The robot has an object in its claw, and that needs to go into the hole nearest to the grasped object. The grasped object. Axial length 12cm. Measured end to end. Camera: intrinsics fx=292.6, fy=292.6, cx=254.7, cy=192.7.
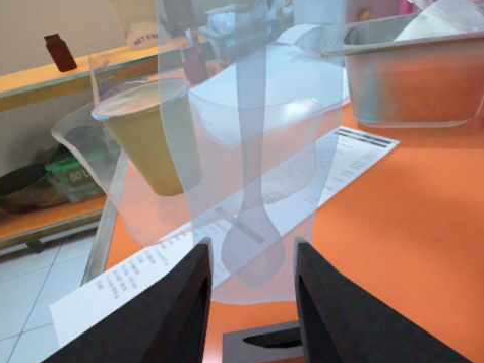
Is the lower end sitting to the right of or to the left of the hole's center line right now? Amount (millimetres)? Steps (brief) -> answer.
Lower end at [253, 299], hole at [294, 337]
Gap along the axis ≈ 30.1 mm
Pushed straight in, it lands at [265, 335]
Its miss has a component of 28.1 px to the left
Scale that way ≈ 2.07 px/mm
Offset = 28.1 / 2.07 = 13.6 mm
Answer: Left, 13.6 mm
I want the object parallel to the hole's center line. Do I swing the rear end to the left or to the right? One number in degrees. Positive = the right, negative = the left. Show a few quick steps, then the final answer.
Lower end at [253, 299]
50 mm back along its center line: [252, 206]
If it were straight, that would be at [225, 211]
The difference has a component of 27.6 px to the right
At about 3.02 px/mm, that's 27.6 / 3.02 = 9.1 mm
Its rear end leans asin(9.1 / 50) = 10° that way, so its lower end points to the left
Answer: -10
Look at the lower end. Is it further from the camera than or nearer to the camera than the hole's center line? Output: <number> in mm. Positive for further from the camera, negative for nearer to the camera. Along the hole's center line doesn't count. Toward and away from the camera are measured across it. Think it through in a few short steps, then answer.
Lower end at [253, 299], hole at [294, 337]
Gap along the axis ≈ 30.1 mm
Pushed straight in, it lands at [265, 335]
Its miss has a component of 9.4 px further from the camera
Scale that way ≈ 2.03 px/mm
Offset = 9.4 / 2.03 = 4.6 mm
Answer: 4.6
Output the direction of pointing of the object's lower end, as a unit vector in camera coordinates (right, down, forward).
[0.00, 0.83, 0.56]
